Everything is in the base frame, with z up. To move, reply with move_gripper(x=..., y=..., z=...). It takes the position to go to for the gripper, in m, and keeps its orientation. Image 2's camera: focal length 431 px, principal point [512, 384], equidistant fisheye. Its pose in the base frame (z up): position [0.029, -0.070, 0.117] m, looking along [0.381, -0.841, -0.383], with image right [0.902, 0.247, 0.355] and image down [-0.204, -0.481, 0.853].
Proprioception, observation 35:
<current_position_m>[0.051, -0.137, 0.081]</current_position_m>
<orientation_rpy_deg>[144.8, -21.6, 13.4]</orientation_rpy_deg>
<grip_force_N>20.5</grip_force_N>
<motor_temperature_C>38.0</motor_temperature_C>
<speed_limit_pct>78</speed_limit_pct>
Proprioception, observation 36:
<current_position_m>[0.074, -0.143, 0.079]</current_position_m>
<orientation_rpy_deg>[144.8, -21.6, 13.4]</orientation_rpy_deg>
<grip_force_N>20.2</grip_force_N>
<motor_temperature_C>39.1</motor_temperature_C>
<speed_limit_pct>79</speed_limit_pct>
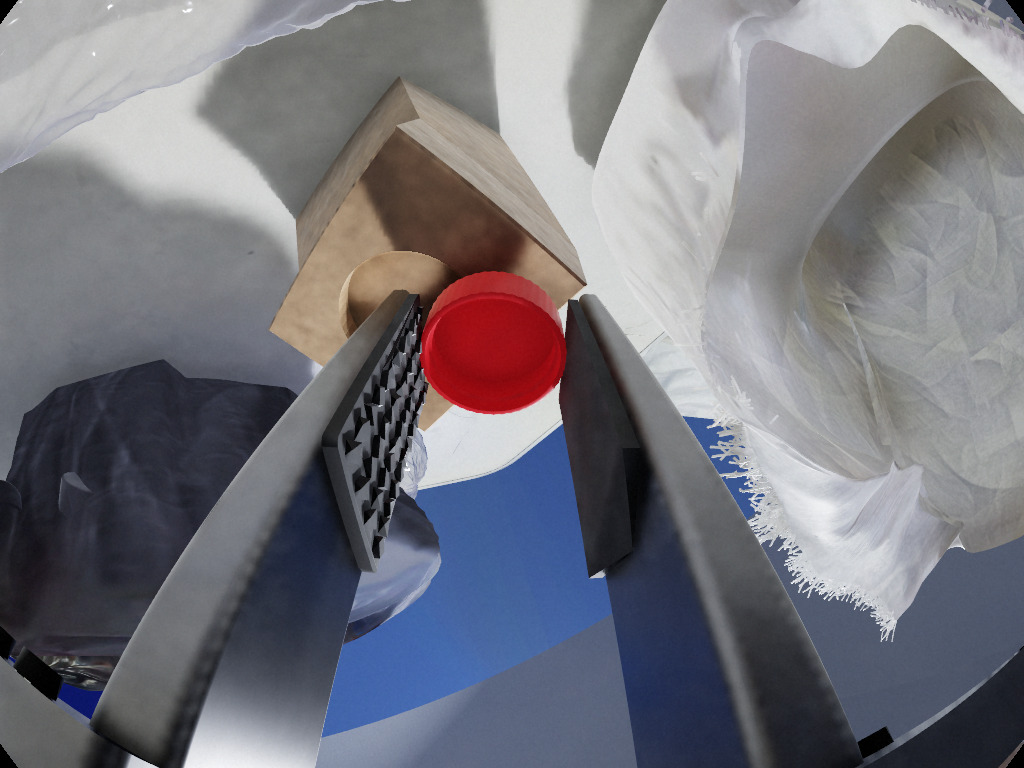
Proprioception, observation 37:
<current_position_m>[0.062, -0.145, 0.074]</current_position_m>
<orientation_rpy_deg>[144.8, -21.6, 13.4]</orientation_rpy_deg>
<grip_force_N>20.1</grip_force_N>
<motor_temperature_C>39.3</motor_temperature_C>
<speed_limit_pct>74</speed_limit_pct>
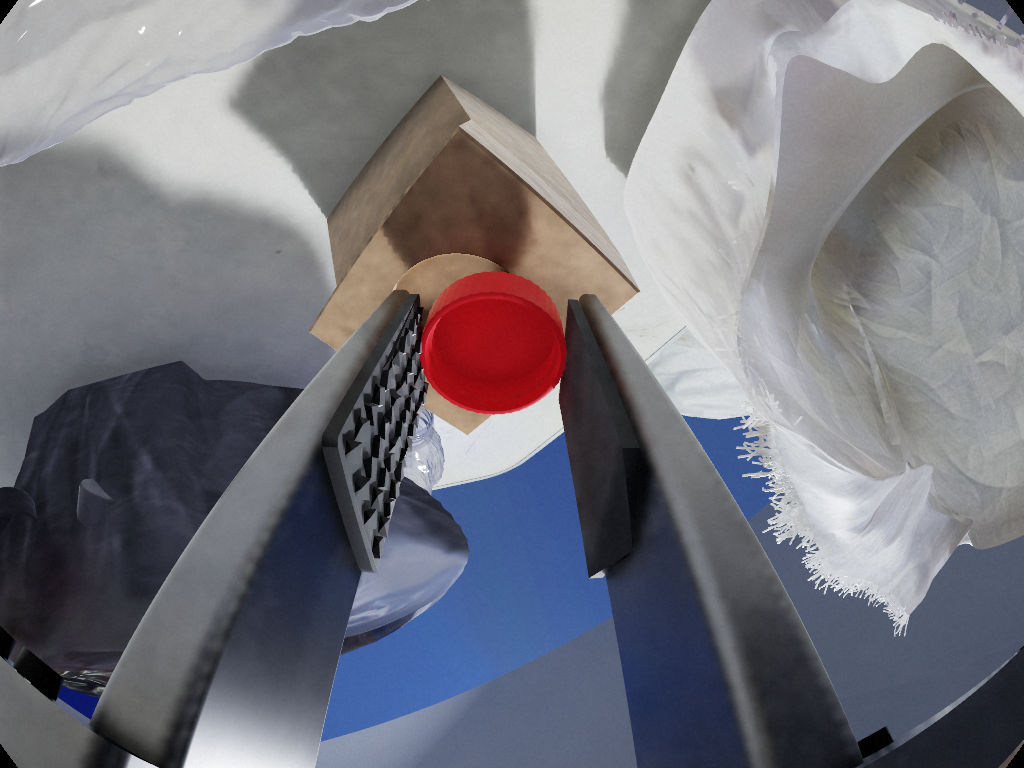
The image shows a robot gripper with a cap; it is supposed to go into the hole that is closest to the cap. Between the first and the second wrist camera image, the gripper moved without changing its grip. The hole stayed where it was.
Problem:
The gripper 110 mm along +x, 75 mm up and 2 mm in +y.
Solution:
move_gripper(x=0.172, y=-0.143, z=0.149)
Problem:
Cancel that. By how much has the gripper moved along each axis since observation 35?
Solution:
[0.011, -0.008, -0.007]
